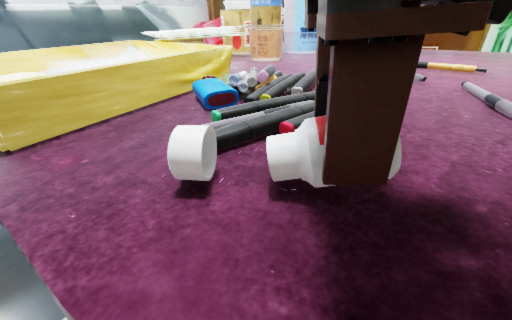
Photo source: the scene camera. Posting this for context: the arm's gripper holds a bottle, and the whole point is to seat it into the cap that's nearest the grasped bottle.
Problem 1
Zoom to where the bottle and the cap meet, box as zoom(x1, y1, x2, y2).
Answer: zoom(160, 80, 340, 260)
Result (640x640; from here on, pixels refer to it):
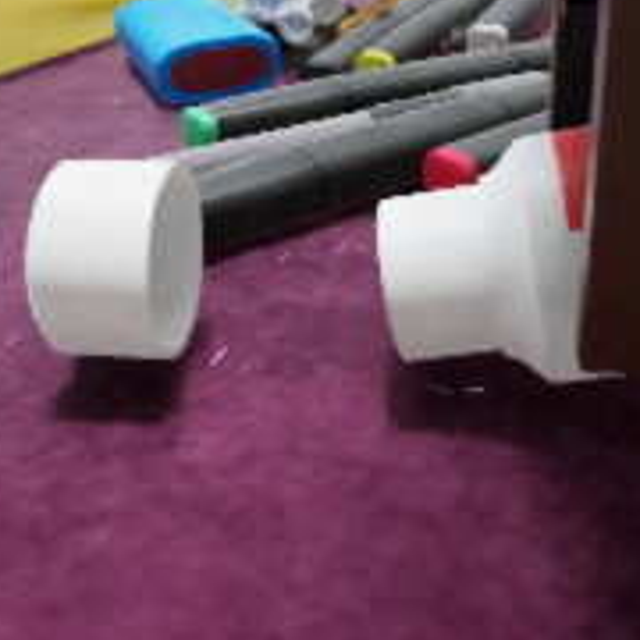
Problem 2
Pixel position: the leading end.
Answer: (395, 280)
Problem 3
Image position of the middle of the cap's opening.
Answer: (177, 261)
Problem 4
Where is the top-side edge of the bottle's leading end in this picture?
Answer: (384, 199)
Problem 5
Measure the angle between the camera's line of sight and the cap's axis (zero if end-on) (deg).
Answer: 74
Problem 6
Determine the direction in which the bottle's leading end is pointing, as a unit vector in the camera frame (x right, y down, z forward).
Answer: [-0.97, 0.14, 0.21]
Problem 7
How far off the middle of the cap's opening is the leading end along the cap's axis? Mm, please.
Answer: 33.9 mm
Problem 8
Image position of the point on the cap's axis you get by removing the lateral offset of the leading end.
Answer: (395, 270)
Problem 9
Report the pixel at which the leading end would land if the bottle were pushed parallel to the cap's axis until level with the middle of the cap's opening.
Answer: (178, 271)
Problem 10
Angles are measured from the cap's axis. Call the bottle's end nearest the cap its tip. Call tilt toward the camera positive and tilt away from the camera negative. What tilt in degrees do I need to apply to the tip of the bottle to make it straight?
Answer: +6°
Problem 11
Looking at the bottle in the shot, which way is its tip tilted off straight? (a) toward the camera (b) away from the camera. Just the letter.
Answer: b
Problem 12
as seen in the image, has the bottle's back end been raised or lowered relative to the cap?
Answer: it's been raised.
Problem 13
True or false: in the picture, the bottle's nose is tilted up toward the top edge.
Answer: False
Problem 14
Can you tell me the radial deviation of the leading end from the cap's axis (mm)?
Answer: 1.7
